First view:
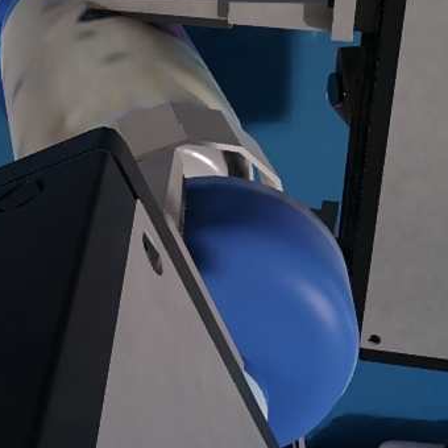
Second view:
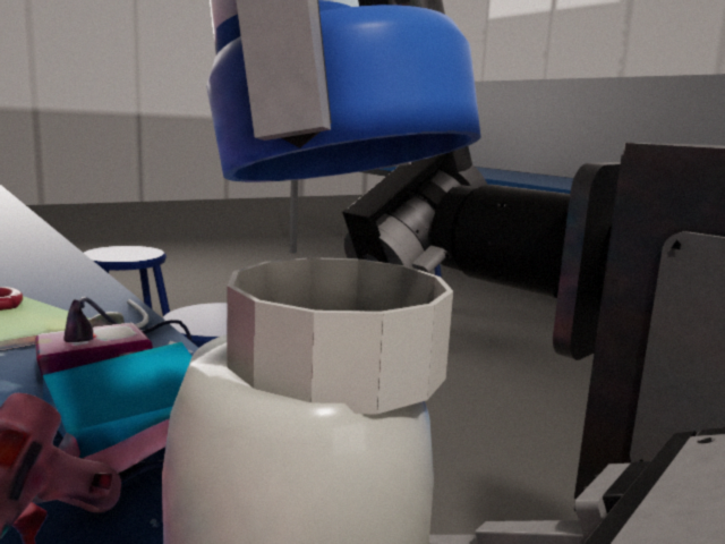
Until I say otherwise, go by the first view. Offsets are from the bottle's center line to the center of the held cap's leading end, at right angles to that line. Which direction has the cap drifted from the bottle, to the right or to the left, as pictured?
It has drifted to the right.
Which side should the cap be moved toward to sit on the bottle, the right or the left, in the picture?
left
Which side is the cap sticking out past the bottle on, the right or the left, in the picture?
right
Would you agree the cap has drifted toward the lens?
Yes
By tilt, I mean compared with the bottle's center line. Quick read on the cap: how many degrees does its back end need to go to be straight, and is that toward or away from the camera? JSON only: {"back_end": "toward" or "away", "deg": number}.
{"back_end": "away", "deg": 6}
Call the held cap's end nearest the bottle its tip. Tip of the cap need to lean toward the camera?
Yes
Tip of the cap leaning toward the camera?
No
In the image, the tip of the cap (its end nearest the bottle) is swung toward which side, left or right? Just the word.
right
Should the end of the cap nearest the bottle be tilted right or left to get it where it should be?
left
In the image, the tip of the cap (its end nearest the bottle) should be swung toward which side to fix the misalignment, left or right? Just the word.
left
